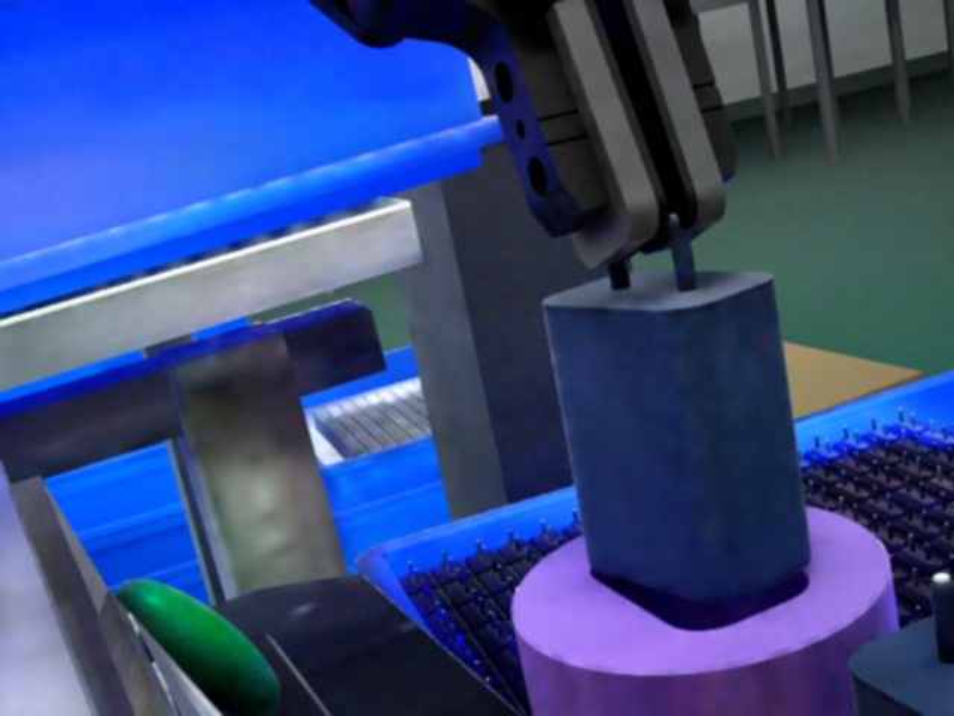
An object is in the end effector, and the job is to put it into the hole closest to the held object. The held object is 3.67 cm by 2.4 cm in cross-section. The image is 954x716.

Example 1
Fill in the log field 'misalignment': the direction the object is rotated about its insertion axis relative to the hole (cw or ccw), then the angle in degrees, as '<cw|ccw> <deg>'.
ccw 13.8
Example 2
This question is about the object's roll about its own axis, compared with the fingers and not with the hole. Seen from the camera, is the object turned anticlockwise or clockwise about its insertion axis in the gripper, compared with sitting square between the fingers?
Anticlockwise
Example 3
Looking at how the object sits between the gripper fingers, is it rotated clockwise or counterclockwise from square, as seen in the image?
Counterclockwise
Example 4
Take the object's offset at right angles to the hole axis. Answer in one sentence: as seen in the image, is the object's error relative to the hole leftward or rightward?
Its error is rightward.
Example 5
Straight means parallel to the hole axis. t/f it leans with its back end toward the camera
false
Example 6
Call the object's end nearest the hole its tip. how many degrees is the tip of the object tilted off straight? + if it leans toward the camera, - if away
+1.7°
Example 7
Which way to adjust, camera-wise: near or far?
Near.
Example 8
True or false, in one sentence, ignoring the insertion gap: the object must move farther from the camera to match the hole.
False, it must not move farther from the camera.
